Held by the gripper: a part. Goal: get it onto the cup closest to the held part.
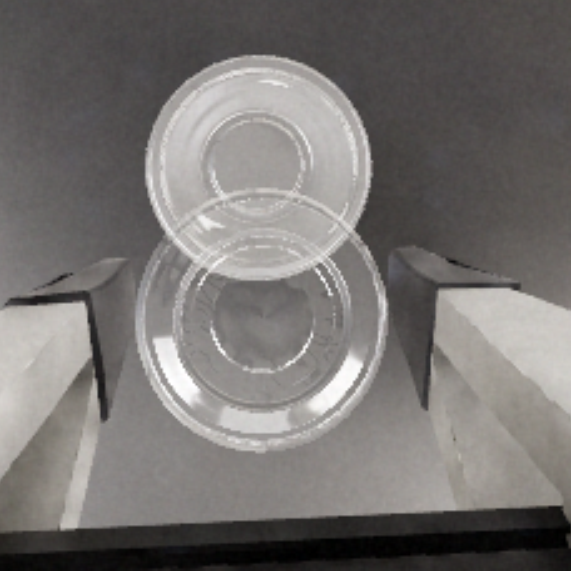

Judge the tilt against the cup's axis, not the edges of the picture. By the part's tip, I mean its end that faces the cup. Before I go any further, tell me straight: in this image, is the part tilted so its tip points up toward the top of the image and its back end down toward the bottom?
No

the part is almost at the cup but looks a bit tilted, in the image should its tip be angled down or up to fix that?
its tip should be angled up.

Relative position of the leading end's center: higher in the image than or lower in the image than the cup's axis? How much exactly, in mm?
Lower, 27.9 mm

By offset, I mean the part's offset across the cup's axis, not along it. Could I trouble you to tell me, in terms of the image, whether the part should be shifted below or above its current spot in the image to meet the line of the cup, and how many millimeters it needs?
Above, 27.9 mm

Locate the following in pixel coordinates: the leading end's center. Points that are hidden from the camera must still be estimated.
(262, 316)

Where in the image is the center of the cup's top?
(259, 167)

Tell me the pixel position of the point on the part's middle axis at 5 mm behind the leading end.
(262, 317)

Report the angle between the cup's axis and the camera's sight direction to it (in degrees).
1°

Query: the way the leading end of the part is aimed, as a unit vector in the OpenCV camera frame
[-0.06, 0.18, 0.98]

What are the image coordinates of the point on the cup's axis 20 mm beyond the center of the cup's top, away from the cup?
(261, 168)

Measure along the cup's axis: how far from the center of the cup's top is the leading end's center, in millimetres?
Hard to tell when looking along the axis: about 0 to 15 mm. A look from the side would help.

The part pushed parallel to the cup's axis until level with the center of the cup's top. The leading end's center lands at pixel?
(261, 312)

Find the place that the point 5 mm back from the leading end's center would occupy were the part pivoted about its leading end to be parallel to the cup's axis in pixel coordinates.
(263, 321)
